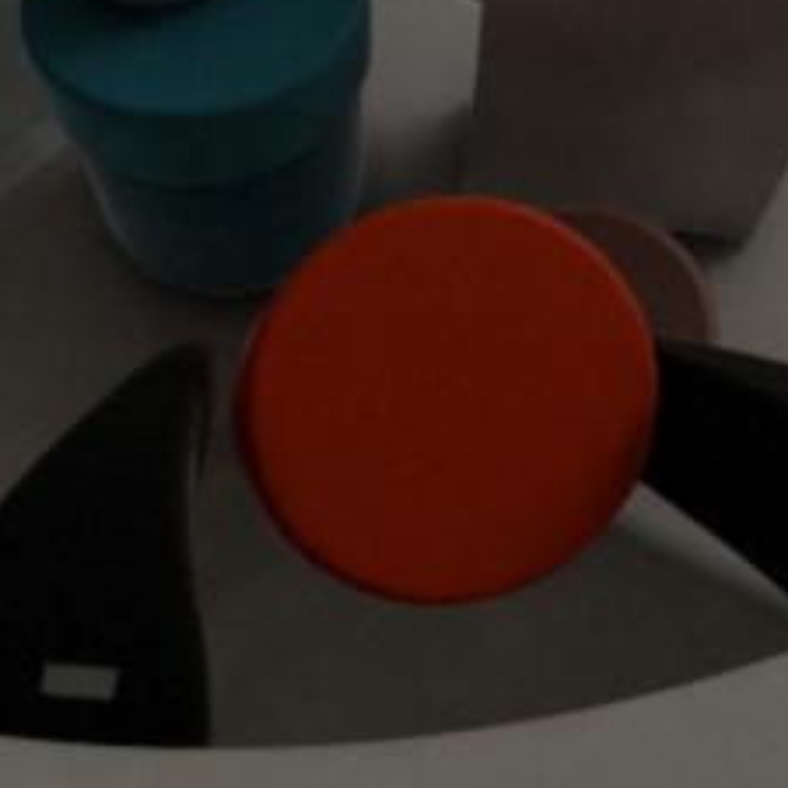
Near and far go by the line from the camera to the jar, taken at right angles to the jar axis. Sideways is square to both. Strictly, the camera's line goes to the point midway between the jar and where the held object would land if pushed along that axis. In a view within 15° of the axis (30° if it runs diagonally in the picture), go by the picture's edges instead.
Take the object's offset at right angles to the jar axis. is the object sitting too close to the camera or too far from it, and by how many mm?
too close to the camera, 25.3 mm
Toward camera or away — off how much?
25.3 mm toward the camera.
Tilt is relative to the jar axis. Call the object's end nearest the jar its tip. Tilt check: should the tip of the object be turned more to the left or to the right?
right
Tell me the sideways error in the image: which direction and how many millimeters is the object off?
Left, 17.6 mm
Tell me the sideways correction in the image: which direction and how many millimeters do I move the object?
Right, 17.6 mm
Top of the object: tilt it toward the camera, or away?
Away
